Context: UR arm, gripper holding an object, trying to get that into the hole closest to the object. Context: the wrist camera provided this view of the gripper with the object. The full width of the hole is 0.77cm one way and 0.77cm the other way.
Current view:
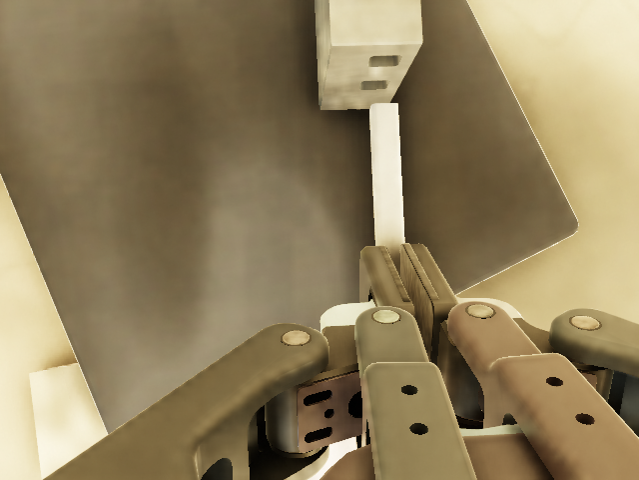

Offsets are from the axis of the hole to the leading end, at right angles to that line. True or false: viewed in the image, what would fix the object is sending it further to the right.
False
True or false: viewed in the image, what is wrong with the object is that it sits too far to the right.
True
